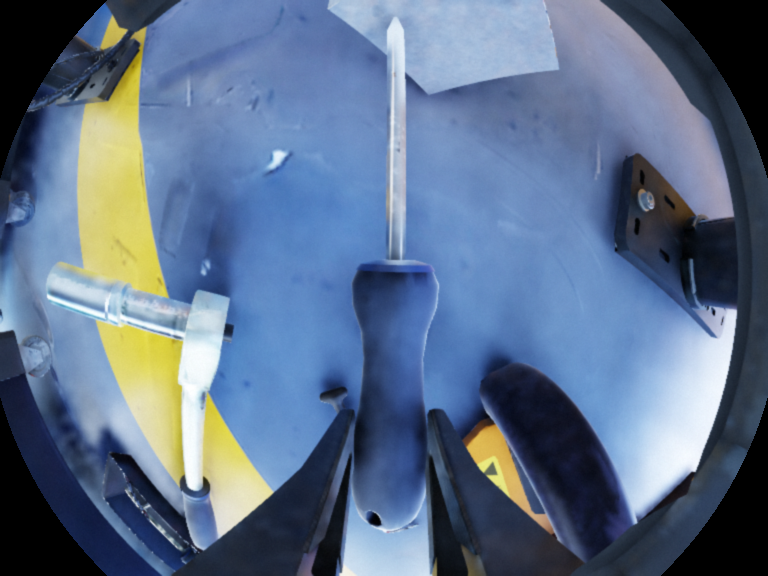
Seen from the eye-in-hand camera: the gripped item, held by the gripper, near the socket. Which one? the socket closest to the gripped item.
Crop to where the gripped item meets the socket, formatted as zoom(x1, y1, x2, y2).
zoom(350, 0, 450, 100)
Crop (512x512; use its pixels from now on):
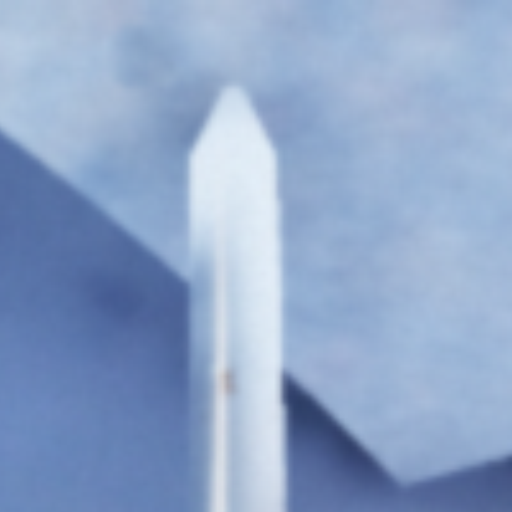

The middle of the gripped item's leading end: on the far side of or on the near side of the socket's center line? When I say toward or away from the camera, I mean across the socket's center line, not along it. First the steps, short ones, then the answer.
Leading end at (232, 91), socket at (145, 56)
Gap along the axis ≈ 0.4 mm
Pushed straight in, it lands at (232, 89)
Its miss has a component of 31.7 px to the far side
Scale that way ≈ 9.37 px/mm
Offset = 31.7 / 9.37 = 3.4 mm
Answer: Far side

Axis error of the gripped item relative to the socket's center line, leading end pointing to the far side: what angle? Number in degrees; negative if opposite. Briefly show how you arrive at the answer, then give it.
Leading end at (232, 91)
30 mm back along its center line: (234, 369)
If it were straight, that would be at (235, 349)
The difference has a component of 20.7 px to the far side
At about 9.4 px/mm, that's 20.7 / 9.4 = 2.2 mm
Its rear end leans asin(2.2 / 30) = 4° that way, so its leading end points to the near side
Answer: -4

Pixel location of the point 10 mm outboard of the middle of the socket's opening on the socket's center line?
(142, 129)

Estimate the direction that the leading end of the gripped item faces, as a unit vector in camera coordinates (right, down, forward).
[0.01, -0.99, -0.13]
